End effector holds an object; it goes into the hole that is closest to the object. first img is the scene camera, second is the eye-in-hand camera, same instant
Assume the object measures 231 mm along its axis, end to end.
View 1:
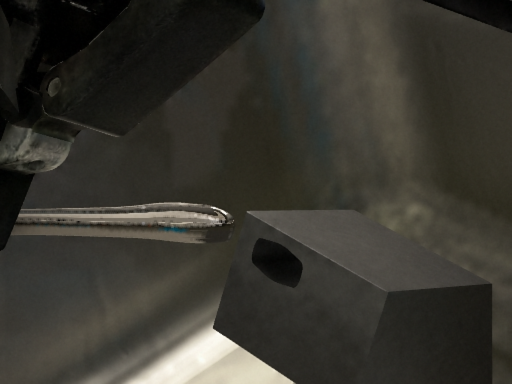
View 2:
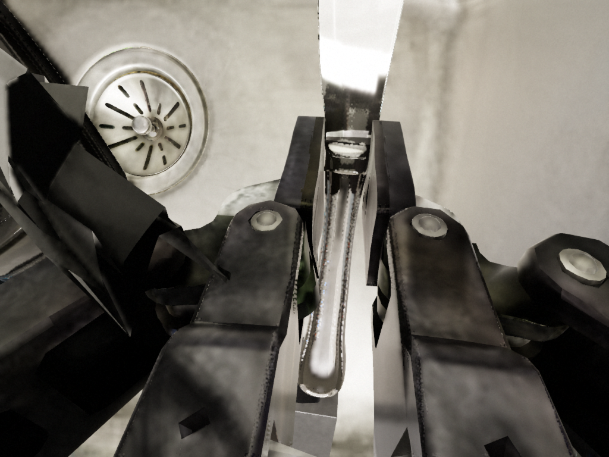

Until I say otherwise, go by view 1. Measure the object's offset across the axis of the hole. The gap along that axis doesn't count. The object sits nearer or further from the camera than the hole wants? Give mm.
Further, 4.1 mm.
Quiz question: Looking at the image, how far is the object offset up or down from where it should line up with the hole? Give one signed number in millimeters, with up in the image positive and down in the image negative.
+14.3 mm
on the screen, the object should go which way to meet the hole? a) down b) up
a
